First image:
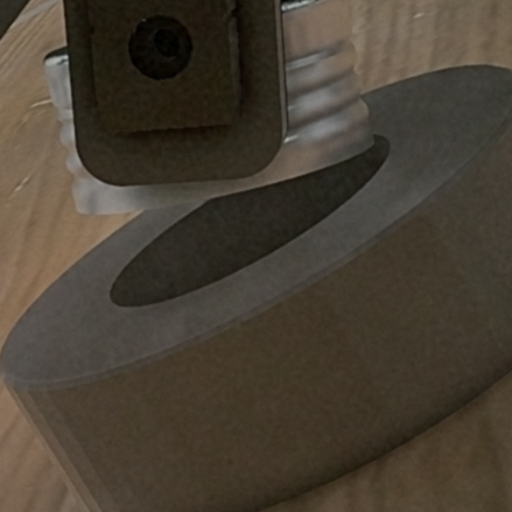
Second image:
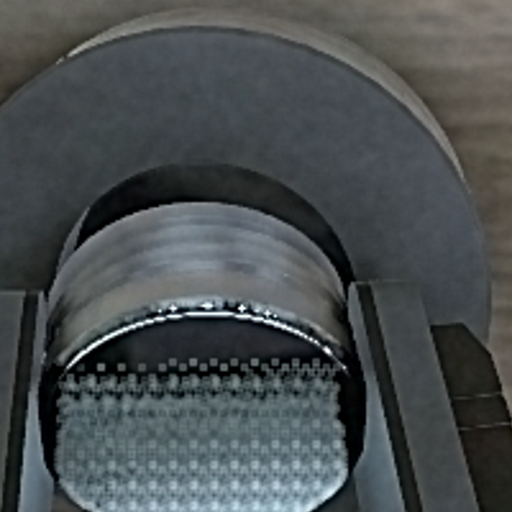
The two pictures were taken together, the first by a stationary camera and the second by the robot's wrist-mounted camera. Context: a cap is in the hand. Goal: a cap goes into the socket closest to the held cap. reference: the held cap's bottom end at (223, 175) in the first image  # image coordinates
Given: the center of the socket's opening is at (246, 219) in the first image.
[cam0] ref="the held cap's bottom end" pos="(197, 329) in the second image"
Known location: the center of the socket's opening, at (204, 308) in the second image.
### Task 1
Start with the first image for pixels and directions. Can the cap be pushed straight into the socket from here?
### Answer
Not yet. Tilt the cap's back end 17 degrees left and 5 degrees towards the camera, pivoting on its leading end. Then slide it straight in.

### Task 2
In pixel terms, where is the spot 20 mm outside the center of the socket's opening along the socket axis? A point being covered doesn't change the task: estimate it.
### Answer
(163, 73)

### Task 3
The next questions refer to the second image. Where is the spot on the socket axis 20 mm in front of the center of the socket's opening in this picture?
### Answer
(182, 374)

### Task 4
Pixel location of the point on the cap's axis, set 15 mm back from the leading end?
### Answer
(202, 413)

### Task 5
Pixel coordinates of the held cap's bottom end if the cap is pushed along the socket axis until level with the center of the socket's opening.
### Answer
(203, 310)

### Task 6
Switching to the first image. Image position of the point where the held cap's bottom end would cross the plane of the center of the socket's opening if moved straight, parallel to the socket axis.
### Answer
(248, 218)

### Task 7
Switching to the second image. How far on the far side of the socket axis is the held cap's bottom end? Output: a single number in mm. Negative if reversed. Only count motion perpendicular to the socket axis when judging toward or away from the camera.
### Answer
+0.3

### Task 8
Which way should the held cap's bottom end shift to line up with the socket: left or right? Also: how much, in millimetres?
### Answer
right, 0.1 mm

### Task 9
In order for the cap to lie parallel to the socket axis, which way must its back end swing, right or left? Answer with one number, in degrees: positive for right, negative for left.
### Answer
-13

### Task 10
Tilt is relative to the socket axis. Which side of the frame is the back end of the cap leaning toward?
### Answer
Right
